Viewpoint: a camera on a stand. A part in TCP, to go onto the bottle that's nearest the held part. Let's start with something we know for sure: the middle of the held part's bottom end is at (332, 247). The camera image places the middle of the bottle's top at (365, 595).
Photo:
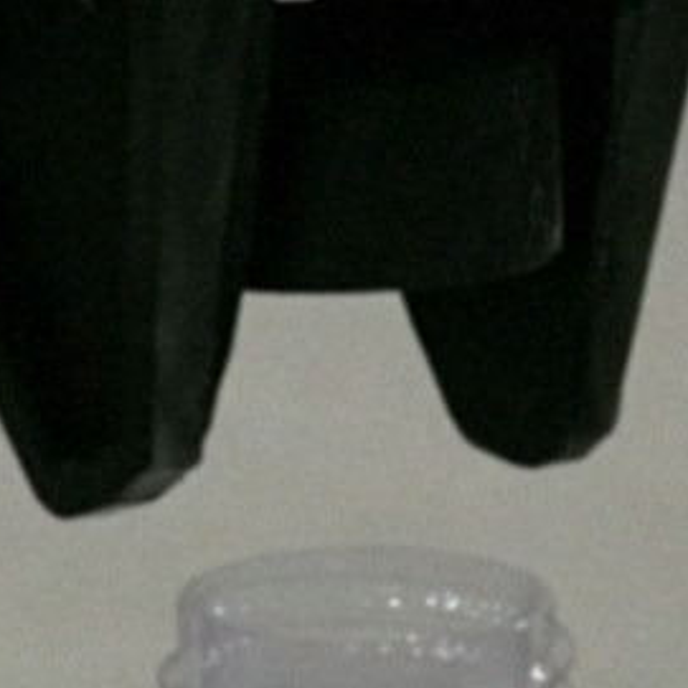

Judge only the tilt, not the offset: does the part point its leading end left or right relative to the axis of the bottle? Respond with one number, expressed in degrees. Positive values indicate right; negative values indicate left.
1
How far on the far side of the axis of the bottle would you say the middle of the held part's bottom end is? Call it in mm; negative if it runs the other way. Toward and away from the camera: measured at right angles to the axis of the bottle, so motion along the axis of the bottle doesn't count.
3.3
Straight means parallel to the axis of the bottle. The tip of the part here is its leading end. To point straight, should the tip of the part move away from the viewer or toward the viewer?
away
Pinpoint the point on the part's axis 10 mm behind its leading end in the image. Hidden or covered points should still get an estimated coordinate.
(329, 96)
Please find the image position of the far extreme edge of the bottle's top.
(365, 544)
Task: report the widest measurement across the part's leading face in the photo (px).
460 px
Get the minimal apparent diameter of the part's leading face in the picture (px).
94 px
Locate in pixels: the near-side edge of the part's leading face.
(331, 295)
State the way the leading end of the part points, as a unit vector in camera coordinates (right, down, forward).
[0.01, 0.98, 0.21]
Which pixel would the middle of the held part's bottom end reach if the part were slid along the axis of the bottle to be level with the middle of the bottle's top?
(333, 582)
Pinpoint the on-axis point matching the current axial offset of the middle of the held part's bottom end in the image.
(364, 259)
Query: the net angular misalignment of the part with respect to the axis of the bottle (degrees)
2°
